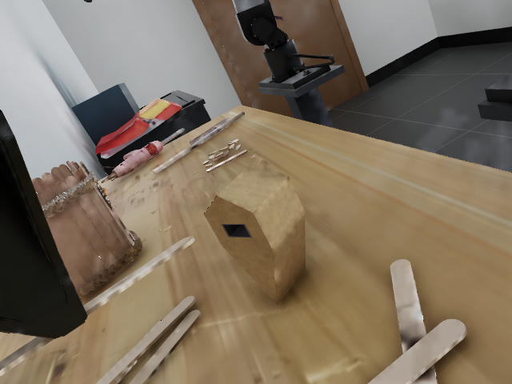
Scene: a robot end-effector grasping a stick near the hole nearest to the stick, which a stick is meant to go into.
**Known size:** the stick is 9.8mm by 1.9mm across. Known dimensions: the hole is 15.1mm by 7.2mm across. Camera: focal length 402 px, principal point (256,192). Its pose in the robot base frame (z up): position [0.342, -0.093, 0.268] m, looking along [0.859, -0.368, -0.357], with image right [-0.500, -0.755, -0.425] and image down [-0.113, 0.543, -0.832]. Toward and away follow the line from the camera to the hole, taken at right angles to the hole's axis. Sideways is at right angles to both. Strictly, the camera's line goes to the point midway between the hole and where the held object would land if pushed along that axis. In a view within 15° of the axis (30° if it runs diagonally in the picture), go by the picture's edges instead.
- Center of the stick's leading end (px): (192,237)
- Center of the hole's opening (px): (236,230)
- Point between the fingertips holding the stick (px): (47,338)
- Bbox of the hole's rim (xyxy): [222, 224, 250, 236]
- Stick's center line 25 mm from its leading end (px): (148,267)
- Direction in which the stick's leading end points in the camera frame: [0.66, -0.45, 0.60]
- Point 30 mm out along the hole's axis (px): (196,272)
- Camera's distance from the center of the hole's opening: 19.7 cm
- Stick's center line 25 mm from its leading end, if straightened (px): (153,273)
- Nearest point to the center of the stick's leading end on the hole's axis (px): (213,253)
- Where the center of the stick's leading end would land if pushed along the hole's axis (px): (215,215)
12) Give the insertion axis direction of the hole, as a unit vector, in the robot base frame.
[0.31, -0.95, 0.00]
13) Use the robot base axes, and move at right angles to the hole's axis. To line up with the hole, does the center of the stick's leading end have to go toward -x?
Yes
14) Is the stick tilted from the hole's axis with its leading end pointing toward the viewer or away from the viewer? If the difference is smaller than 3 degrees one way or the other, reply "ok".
ok
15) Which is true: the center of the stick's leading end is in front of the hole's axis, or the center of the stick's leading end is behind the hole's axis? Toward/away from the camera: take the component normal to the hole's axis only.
Behind
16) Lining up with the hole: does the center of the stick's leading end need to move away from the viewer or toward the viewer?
Toward
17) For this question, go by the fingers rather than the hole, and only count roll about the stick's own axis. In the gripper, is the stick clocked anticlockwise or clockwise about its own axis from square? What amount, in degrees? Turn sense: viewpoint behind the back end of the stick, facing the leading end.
8 degrees anticlockwise
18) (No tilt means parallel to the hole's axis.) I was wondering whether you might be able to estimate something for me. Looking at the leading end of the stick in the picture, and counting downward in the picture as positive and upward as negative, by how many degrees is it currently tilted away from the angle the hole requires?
+8°
